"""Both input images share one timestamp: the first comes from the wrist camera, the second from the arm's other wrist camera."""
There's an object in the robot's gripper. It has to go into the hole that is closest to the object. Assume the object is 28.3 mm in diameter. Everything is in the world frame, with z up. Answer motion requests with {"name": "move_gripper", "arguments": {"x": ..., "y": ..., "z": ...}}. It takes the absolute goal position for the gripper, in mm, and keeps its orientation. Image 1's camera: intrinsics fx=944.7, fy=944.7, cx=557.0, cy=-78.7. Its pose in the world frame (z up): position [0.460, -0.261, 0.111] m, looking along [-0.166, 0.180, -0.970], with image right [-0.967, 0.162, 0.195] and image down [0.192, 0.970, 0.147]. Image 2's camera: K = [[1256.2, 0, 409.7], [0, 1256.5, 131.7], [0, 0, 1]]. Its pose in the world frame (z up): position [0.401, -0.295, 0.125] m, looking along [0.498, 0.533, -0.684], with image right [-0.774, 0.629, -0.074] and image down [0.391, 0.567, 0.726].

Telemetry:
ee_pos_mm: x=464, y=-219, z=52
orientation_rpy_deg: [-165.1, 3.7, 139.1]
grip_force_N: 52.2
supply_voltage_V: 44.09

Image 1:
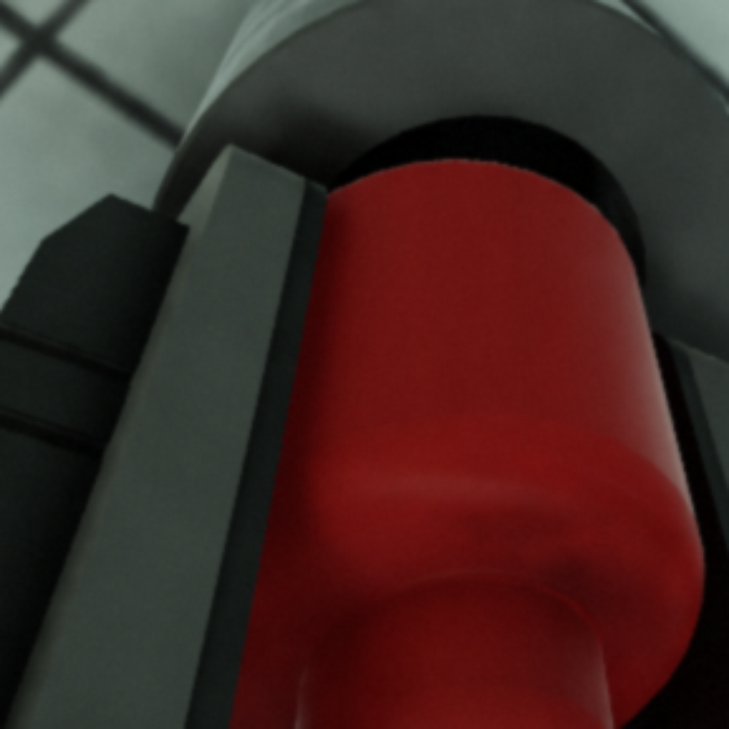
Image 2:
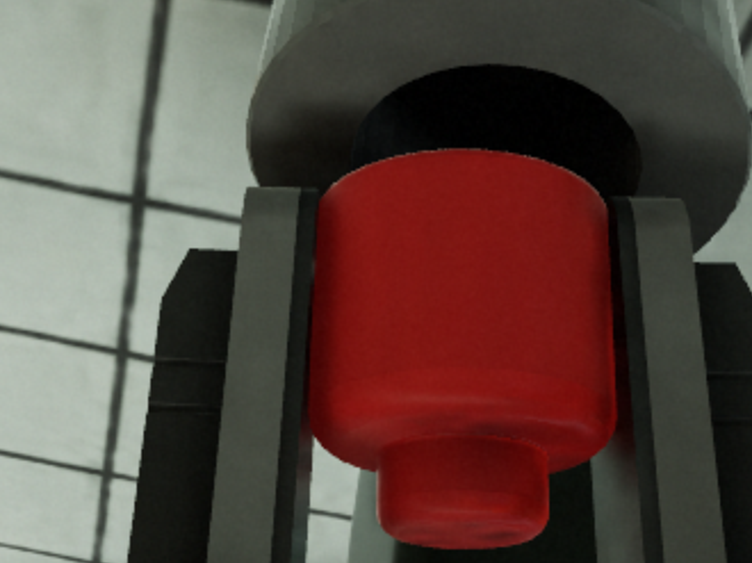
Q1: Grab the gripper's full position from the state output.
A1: x=464, y=-219, z=52
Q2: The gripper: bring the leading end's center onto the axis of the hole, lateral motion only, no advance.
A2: {"name": "move_gripper", "arguments": {"x": 462, "y": -217, "z": 52}}
